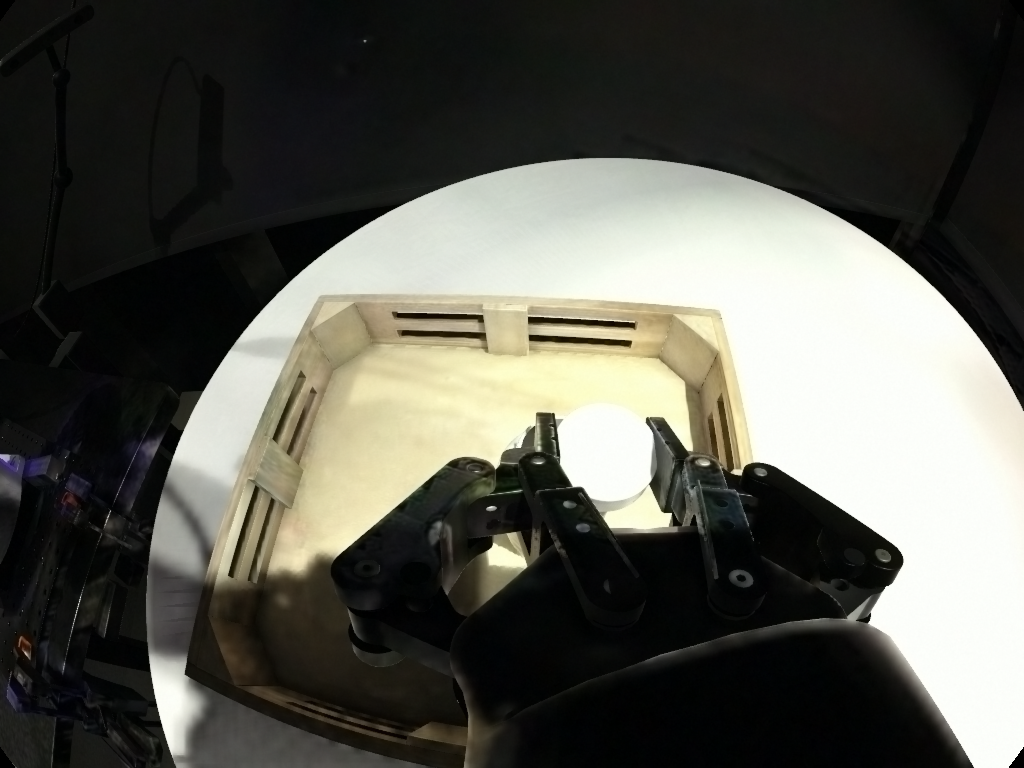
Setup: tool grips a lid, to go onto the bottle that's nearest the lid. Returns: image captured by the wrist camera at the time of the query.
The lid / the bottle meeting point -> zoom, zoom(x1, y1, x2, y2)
zoom(480, 350, 740, 610)
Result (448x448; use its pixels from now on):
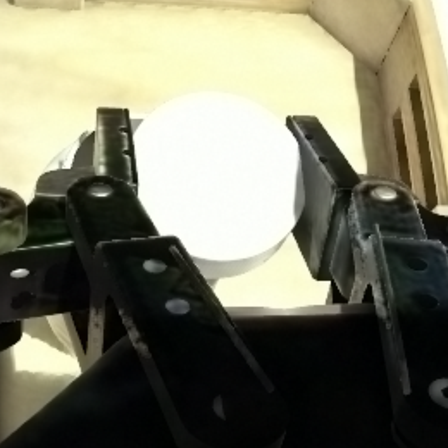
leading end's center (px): (208, 193)
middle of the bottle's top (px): (137, 175)
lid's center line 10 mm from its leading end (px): (217, 173)
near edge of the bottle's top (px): (122, 243)
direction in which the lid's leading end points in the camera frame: [0.00, 0.57, 0.82]
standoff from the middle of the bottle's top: 6.8 mm
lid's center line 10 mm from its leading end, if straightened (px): (214, 173)
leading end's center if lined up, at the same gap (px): (138, 161)
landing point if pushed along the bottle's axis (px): (205, 205)
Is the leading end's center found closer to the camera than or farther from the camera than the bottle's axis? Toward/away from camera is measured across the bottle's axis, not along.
closer
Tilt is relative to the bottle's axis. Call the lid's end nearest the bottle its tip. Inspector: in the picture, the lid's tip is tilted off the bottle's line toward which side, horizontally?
Left
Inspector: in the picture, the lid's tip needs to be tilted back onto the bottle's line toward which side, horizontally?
Right
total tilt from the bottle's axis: 3°
